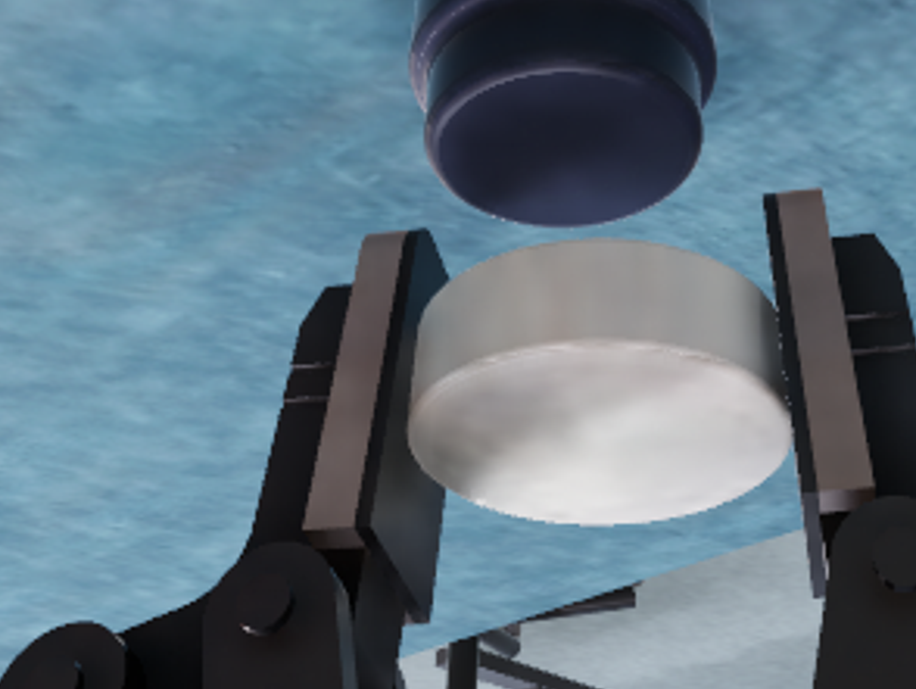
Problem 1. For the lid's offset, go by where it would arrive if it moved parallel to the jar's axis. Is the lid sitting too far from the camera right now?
Yes
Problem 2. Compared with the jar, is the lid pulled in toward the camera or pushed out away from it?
Pushed out
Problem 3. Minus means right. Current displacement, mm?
-4 mm
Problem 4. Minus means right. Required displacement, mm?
4 mm
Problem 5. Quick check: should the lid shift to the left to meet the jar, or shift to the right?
It should shift to the left.
